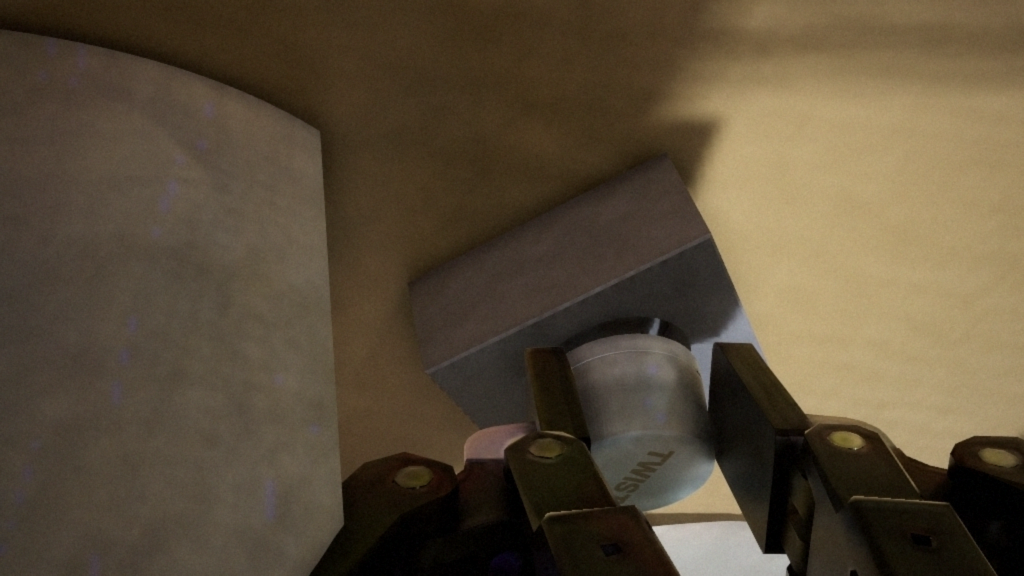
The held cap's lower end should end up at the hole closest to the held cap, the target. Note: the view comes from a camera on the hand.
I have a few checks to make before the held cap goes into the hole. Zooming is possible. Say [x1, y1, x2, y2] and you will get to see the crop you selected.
[480, 230, 800, 550]
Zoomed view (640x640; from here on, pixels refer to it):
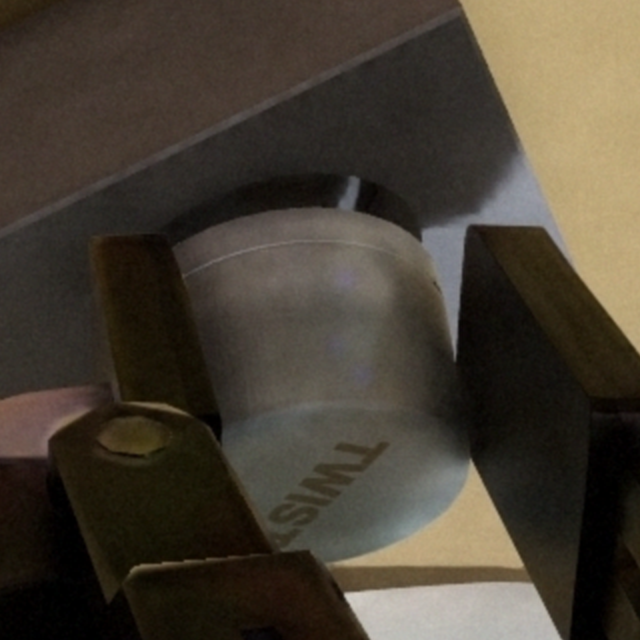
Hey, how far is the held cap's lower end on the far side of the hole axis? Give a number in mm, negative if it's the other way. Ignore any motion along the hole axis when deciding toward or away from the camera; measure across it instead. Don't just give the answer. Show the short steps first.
Leading end at (280, 307), hole at (267, 283)
Gap along the axis ≈ 4.0 mm
Pushed straight in, it lands at (268, 277)
Its miss has a component of 4.3 px to the near side
Scale that way ≈ 5.8 px/mm
Offset = 4.3 / 5.8 = 0.7 mm
Answer: -0.7
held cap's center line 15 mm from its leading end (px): (305, 432)
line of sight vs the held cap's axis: 54 degrees
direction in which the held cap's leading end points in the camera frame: [-0.08, -0.73, 0.68]
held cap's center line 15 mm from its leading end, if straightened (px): (325, 427)
